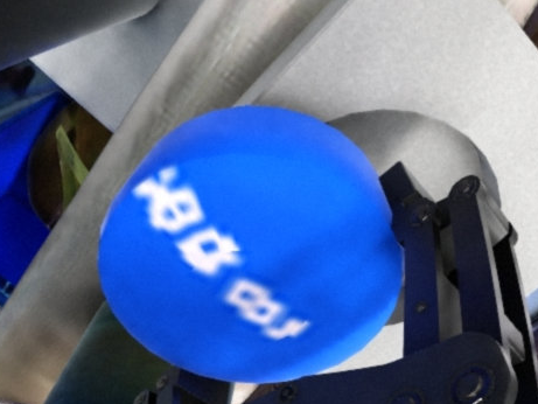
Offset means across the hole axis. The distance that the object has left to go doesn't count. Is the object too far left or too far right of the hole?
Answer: left

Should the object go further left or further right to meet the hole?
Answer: right

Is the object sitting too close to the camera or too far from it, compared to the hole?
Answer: Too close

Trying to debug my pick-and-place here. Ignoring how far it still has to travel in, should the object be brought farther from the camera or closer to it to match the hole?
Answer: Farther

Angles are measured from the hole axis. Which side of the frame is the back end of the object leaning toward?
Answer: Right
